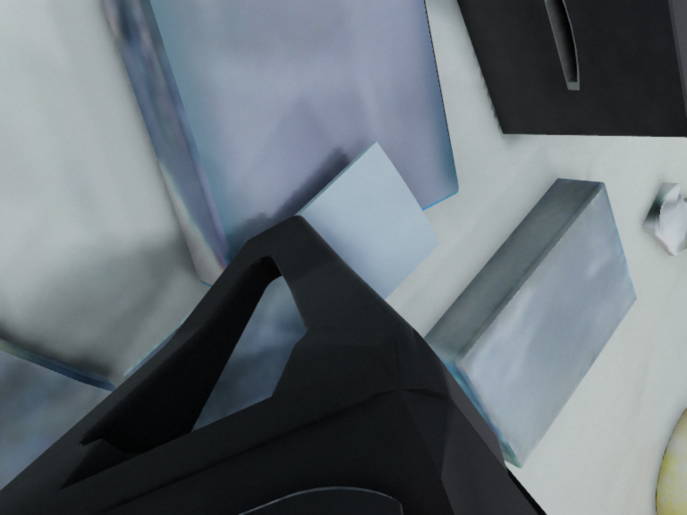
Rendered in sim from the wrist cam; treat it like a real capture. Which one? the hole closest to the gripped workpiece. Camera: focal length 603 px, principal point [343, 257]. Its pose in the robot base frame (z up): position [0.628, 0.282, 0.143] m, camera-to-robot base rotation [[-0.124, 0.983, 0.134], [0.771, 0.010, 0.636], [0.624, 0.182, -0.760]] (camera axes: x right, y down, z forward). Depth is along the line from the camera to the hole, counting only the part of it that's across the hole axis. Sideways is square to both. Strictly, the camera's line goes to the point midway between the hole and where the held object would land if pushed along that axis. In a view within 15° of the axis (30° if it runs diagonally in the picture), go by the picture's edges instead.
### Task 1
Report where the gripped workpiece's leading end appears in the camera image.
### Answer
[410, 195]

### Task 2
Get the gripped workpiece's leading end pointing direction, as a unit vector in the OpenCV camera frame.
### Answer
[0.71, -0.68, 0.18]

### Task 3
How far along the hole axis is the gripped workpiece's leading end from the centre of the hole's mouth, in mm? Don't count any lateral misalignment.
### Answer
77.7 mm

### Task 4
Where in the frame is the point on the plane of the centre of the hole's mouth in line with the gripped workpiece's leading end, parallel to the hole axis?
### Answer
[572, 36]

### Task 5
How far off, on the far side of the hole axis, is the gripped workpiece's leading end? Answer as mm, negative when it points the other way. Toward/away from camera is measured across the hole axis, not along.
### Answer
-0.4

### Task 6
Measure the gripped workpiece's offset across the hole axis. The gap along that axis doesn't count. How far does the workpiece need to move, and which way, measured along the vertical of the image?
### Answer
4.1 mm toward the top

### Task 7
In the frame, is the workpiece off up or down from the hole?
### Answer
down

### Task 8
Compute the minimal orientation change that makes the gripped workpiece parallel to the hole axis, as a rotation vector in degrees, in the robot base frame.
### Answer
[-8, -7, -7]

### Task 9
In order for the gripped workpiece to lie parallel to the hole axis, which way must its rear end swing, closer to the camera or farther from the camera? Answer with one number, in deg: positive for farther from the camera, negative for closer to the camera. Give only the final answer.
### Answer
-13

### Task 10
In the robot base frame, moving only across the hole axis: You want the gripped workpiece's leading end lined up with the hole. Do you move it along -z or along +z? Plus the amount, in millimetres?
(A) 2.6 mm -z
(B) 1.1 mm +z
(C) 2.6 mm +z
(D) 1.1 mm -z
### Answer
A

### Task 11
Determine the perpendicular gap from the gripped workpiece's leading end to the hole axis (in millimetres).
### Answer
4.1 mm
